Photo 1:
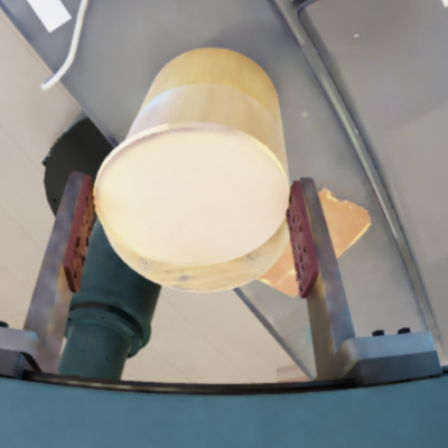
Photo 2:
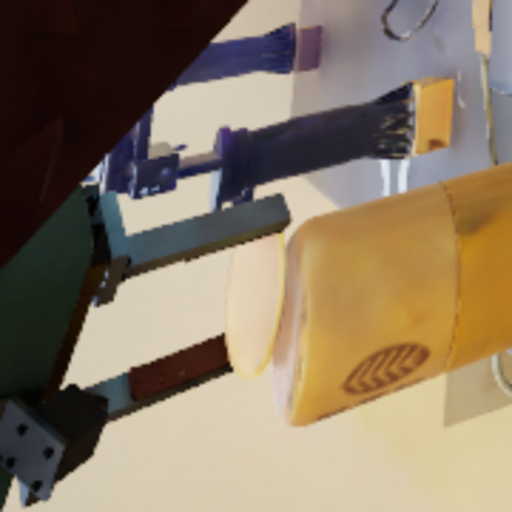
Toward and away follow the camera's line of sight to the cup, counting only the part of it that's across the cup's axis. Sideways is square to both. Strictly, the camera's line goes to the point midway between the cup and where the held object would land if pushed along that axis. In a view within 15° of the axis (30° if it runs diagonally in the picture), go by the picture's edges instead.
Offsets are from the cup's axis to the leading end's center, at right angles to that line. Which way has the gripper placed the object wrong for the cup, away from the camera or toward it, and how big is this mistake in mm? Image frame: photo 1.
Toward the camera, 24.9 mm.
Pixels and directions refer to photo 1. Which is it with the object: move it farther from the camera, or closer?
Move it farther from the camera, 24.9 mm.
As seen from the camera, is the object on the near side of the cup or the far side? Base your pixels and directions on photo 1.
near
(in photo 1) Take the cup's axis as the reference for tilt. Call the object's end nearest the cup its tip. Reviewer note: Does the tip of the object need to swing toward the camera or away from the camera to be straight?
The tip needs to swing 6° away from the camera.
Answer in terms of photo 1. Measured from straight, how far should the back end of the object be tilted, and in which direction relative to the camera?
6°, toward the camera
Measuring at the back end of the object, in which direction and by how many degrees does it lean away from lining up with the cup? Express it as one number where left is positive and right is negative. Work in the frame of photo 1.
-7°
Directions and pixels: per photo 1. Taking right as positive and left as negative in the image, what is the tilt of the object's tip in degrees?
-7°
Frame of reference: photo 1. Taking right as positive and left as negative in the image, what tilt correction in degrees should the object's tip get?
7°
